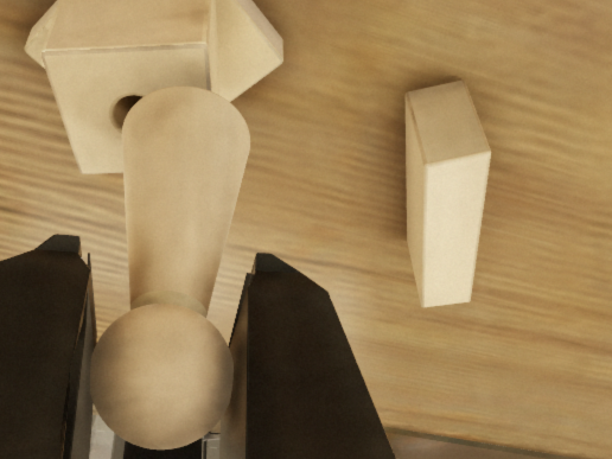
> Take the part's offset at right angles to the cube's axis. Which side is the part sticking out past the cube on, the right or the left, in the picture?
right
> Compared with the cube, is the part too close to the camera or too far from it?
Too close
